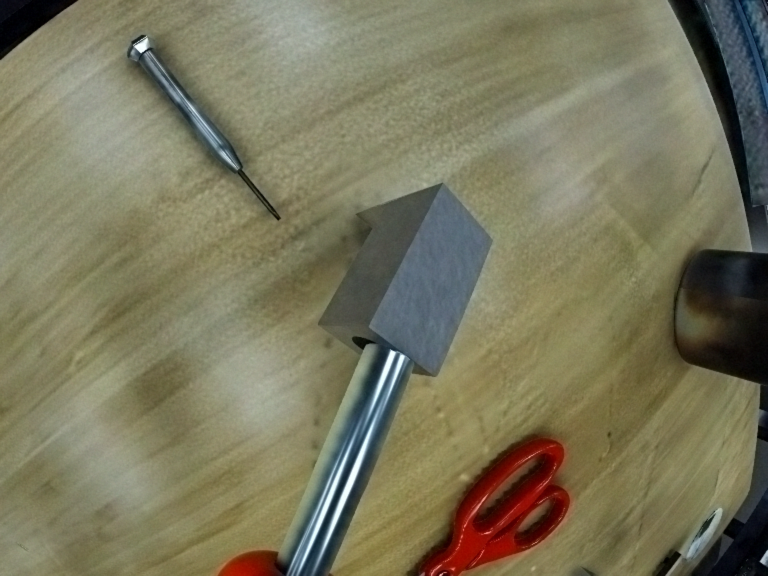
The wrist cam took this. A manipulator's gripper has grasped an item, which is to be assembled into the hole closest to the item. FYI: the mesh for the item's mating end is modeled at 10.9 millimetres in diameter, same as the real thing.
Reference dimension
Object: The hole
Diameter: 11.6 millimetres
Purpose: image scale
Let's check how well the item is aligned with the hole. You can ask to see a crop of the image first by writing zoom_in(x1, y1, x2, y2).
zoom_in(210, 290, 470, 550)
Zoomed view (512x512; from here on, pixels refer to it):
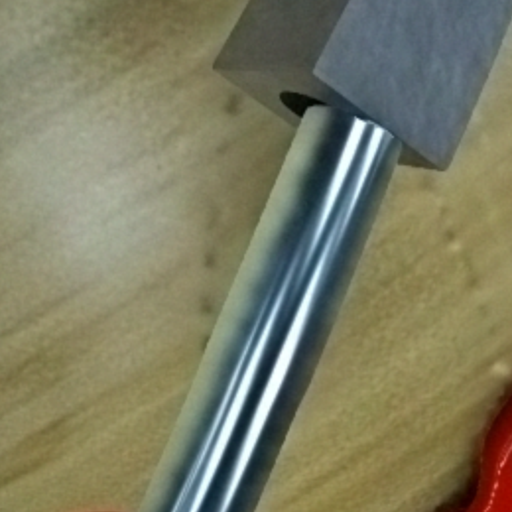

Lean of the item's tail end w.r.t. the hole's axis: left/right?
Right

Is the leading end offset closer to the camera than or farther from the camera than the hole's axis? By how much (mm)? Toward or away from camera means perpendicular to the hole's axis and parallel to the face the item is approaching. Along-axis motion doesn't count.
Closer, 6 mm

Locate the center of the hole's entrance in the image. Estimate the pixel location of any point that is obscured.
(325, 117)

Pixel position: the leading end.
(355, 125)

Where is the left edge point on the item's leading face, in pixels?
(307, 106)

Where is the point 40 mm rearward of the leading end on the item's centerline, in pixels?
(207, 481)

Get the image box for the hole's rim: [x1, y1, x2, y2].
[279, 91, 372, 142]

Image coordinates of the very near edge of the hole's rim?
(330, 105)

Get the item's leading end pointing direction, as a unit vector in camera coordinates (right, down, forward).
[0.37, -0.85, 0.38]

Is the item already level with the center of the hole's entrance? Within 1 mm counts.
Yes

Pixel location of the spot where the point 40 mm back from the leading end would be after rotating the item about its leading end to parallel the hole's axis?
(179, 471)
